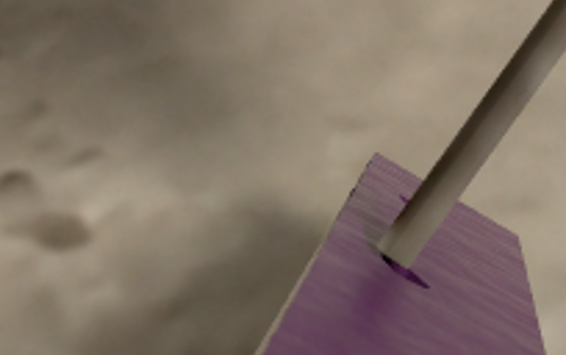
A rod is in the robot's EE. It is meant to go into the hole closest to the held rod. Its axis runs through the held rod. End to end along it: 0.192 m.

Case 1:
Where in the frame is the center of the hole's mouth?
[406, 273]
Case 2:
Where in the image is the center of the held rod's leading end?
[389, 256]
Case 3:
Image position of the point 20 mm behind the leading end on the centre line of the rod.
[490, 117]
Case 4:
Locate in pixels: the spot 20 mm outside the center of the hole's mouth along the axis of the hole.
[495, 129]
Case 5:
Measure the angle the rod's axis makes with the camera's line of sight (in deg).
85
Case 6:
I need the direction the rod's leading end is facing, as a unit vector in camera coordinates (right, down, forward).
[-0.57, 0.81, 0.11]
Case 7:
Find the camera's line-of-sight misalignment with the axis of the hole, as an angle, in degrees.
77
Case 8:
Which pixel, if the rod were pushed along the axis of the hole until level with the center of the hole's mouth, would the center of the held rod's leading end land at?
[385, 263]
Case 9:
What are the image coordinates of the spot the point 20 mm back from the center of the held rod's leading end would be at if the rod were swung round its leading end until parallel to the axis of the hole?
[478, 110]
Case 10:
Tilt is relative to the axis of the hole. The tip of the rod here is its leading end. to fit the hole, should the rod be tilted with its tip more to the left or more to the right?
right
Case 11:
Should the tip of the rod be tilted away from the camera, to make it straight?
Yes
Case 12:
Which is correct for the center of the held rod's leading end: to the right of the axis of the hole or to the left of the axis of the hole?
left
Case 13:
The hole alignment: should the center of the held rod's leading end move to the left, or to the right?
right
